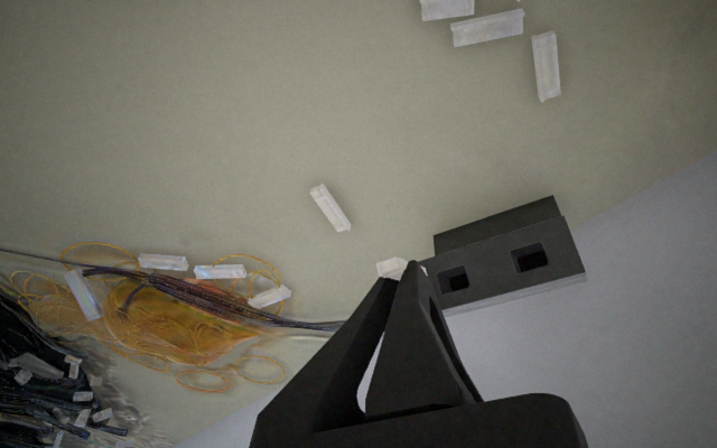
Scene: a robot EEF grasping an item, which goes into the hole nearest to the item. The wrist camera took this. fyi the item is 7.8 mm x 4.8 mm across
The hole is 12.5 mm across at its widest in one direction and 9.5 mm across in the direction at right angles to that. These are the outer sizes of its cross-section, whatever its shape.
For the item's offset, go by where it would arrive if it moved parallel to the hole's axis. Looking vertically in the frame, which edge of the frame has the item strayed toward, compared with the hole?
The bottom edge
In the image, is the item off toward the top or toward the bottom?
Bottom
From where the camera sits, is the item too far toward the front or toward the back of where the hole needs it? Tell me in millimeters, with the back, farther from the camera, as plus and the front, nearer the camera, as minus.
+8.9 mm
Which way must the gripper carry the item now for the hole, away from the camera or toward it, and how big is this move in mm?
Toward the camera, 8.9 mm.
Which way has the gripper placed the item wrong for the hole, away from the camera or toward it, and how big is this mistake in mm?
Away from the camera, 8.9 mm.
